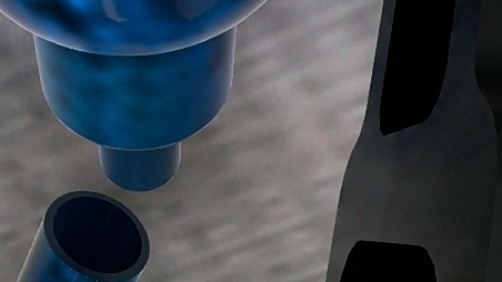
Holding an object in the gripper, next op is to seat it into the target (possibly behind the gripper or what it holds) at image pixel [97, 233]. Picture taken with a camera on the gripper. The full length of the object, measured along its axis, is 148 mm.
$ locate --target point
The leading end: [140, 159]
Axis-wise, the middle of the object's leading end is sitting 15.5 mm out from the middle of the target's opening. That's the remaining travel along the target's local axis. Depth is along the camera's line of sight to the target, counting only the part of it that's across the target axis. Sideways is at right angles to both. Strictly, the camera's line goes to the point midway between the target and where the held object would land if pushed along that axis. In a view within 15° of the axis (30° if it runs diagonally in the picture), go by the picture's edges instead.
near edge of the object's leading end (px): [128, 193]
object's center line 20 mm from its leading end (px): [136, 76]
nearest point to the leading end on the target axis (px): [129, 166]
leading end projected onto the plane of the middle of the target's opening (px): [108, 226]
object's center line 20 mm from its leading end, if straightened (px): [187, 62]
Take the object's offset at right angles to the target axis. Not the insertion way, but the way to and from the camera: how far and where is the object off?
2.5 mm too far from the camera
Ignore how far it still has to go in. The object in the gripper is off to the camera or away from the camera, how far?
Away from the camera, 2.5 mm.
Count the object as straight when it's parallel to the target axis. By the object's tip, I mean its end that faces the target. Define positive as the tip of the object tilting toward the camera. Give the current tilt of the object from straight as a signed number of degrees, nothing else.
-19
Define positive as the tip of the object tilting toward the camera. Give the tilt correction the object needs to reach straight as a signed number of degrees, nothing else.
19
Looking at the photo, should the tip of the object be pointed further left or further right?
It should be pointed further left.
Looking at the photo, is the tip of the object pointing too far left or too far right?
It's pointing too far right.
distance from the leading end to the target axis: 2.7 mm
